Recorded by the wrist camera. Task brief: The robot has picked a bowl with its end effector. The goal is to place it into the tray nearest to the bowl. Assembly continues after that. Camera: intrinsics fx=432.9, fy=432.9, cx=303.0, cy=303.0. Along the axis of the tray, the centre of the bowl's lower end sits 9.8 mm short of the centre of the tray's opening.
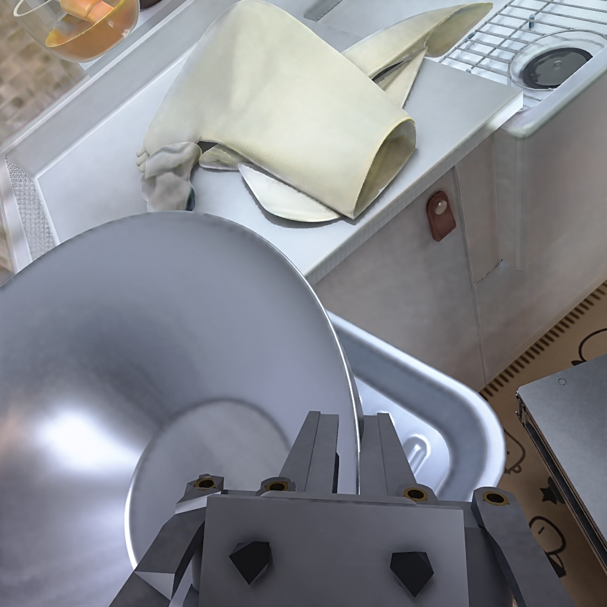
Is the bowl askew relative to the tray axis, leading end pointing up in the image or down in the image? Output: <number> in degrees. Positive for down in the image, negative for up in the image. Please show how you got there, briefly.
Leading end at [209, 494]
50 mm back along its center line: [163, 487]
If it were straight, that would be at [163, 482]
The difference has a component of 4.8 px down in the image
At about 1.9 px/mm, that's 4.8 / 1.9 = 2.5 mm
Its rear end leans asin(2.5 / 50) = 3° that way, so its leading end points up in the image
Final answer: -3
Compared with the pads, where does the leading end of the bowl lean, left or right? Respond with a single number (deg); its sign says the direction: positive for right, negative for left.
16
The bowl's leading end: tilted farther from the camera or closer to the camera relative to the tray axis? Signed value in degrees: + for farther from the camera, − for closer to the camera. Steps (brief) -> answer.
If it were straight, the bowl would be seen about 35° from end-on
It's seen about 33° from end-on
Its rear end leans 35 - 33 = 2° closer to the camera, so its leading end points farther from the camera
Final answer: 2
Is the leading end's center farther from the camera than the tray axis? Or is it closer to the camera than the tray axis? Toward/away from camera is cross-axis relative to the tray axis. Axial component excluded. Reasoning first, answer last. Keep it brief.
Leading end at [209, 494], tray at [200, 456]
Gap along the axis ≈ 9.8 mm
Pushed straight in, it lands at [217, 496]
Its miss has a component of 29.2 px closer to the camera
Scale that way ≈ 1.13 px/mm
Offset = 29.2 / 1.13 = 25.8 mm
Final answer: closer
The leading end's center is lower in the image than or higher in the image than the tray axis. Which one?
lower
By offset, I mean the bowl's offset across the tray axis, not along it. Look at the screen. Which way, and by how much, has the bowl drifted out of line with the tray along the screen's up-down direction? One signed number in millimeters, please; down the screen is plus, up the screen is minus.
+21.8 mm
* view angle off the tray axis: 37°
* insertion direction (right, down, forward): [0.38, 0.49, 0.78]
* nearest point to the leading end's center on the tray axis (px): [193, 453]
